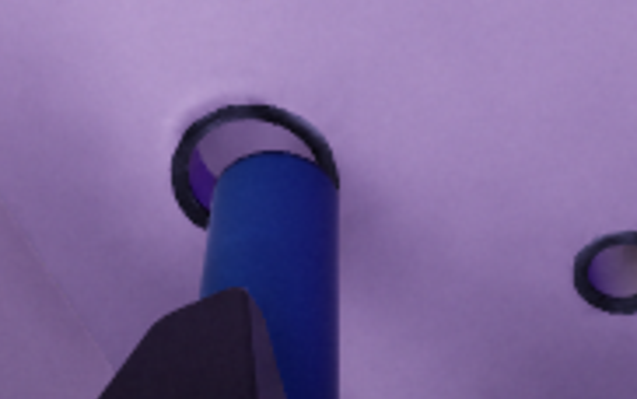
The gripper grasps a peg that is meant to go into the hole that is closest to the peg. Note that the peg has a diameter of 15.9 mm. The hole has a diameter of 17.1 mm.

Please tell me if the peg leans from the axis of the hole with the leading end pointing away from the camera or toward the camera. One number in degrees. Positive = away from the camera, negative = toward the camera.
-6.0
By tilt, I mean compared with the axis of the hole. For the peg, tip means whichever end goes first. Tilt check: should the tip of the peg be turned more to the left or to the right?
right
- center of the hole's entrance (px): (253,177)
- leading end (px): (276,197)
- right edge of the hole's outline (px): (319,187)
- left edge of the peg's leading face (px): (213,189)
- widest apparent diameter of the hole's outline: 132 px
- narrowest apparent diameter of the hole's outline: 112 px
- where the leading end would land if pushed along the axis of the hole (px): (278,180)
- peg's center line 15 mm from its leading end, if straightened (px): (265,278)
